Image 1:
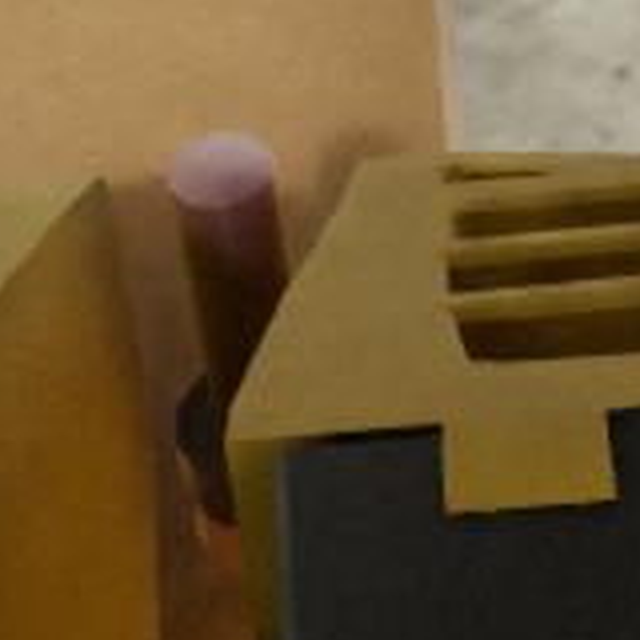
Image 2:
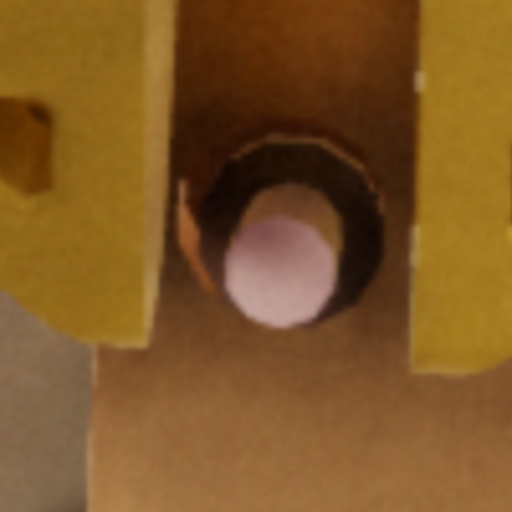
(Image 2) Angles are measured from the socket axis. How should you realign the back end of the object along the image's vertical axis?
Tilt it down
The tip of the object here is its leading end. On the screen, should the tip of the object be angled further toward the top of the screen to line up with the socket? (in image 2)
Yes
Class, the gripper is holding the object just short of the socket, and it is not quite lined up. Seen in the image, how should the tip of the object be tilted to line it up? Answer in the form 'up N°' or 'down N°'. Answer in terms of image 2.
up 2.5°
